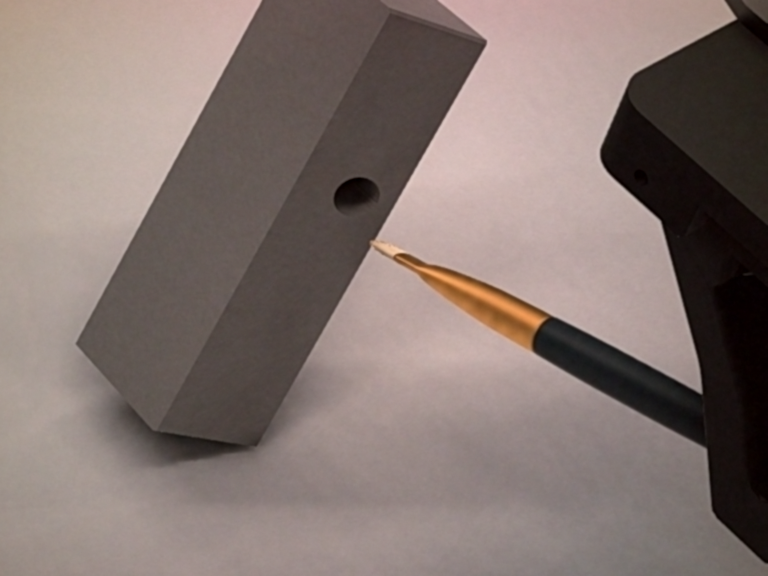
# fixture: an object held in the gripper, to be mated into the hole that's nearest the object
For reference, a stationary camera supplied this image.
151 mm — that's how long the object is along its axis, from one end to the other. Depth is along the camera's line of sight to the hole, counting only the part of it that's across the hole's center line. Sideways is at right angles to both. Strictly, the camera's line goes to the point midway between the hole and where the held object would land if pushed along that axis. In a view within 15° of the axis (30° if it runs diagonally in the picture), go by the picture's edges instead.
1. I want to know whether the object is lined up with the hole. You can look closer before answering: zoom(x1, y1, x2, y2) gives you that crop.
zoom(260, 120, 490, 350)
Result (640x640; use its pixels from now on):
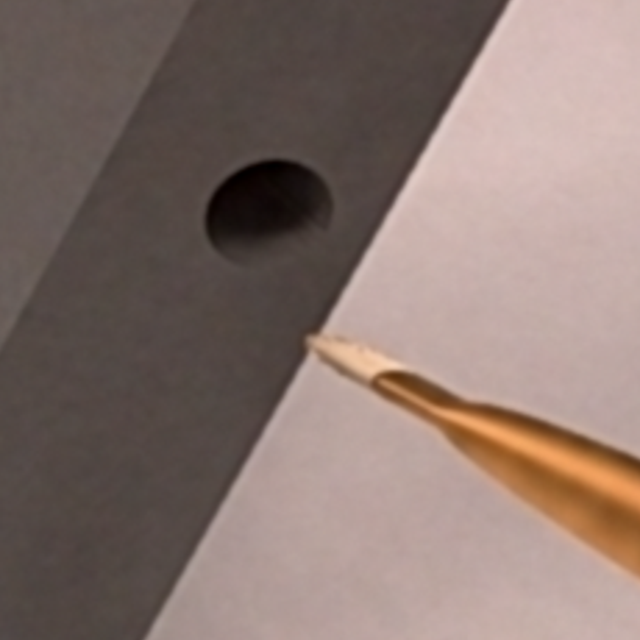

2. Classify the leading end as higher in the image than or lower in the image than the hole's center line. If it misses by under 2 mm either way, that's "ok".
Lower

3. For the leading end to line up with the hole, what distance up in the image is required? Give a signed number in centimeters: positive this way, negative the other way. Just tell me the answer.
0.4

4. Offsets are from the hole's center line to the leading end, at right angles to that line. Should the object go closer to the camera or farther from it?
Farther

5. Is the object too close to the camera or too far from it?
Too close

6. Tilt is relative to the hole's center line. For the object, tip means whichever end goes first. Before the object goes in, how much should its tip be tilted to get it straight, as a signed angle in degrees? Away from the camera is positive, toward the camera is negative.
+5°

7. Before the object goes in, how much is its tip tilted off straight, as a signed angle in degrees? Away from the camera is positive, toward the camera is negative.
-5°

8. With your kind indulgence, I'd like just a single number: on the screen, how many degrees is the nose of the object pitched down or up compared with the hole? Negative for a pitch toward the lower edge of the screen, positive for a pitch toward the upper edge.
-12°

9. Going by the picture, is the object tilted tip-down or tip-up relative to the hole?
tip-down
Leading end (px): (312, 338)
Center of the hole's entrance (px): (269, 214)
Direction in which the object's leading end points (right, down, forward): [-0.72, -0.40, 0.56]
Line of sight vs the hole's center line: 49 deg
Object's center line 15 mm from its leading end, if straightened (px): (440, 458)
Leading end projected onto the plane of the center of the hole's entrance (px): (220, 252)
